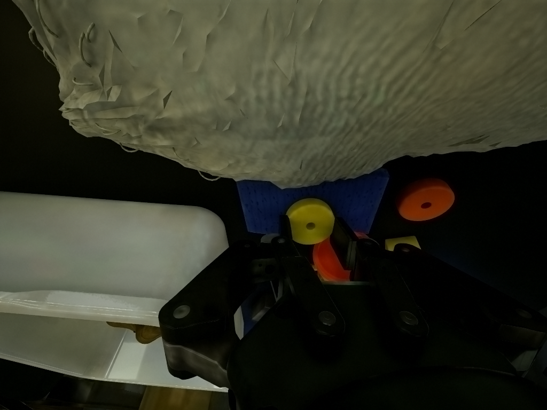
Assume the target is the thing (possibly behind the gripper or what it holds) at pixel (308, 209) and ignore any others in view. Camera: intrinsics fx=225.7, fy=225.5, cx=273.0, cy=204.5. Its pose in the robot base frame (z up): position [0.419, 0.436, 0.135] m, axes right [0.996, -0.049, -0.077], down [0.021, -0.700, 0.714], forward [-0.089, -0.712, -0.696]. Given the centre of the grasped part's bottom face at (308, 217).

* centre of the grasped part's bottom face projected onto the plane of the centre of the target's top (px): (308, 211)

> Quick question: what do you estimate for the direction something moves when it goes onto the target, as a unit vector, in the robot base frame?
[0.00, 0.00, -1.00]

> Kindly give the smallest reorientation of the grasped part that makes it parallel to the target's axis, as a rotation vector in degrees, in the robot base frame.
[14, -6, 0]
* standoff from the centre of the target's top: 7 mm

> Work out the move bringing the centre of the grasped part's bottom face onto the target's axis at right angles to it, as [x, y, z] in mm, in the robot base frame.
[-0.1, 1.6, 0.0]
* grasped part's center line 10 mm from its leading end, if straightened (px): (308, 228)

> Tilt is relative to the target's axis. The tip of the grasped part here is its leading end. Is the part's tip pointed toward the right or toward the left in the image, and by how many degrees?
Toward the left, 7.6°

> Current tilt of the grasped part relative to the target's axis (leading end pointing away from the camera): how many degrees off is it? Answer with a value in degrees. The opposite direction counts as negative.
13.8

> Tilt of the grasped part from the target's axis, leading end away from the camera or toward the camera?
away
